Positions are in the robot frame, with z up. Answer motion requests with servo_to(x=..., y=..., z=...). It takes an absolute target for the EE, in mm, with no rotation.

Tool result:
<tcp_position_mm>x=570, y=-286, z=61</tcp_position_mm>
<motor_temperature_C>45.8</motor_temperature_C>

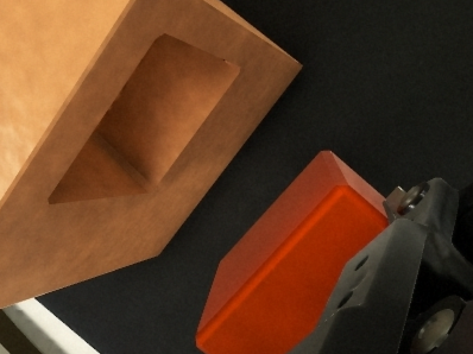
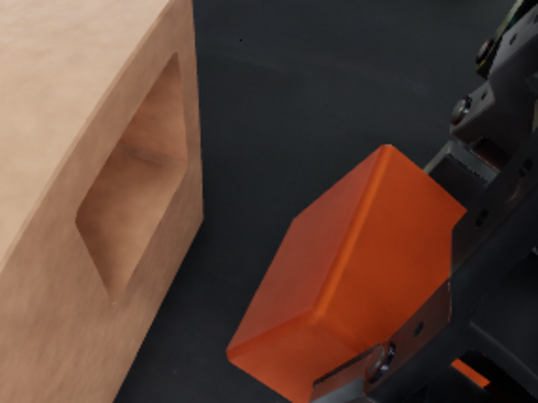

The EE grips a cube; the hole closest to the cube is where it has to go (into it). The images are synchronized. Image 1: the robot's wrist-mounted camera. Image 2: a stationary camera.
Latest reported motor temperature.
45.8 C

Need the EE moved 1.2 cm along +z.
servo_to(x=570, y=-286, z=73)
